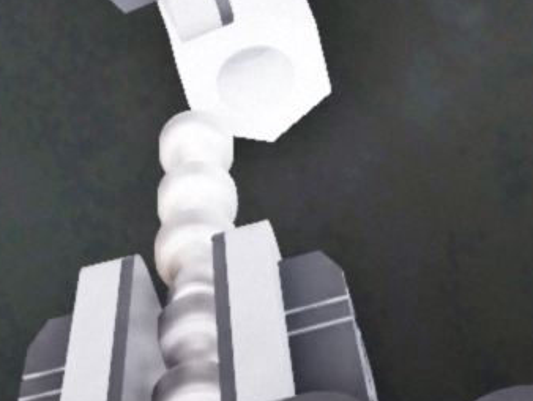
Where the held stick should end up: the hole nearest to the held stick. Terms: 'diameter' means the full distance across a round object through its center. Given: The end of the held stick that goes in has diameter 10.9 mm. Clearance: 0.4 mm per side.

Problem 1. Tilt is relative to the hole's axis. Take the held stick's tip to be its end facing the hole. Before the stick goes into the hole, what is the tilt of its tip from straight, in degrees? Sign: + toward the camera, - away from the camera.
-11°

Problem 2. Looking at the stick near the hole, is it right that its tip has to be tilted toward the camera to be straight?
Yes

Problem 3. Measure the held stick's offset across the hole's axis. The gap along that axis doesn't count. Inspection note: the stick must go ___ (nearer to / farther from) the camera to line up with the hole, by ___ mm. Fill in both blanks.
Nearer to, 5.9 mm

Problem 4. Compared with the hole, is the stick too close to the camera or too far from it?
Too far

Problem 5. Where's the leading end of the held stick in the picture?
(196,142)

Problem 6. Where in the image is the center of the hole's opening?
(255,79)

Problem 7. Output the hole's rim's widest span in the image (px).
81

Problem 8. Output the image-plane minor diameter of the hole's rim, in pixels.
66

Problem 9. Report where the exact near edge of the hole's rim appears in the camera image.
(247,47)

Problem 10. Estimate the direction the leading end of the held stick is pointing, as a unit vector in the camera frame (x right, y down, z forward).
[-0.01, -0.48, 0.88]

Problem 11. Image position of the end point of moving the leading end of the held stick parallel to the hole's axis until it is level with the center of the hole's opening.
(193,131)
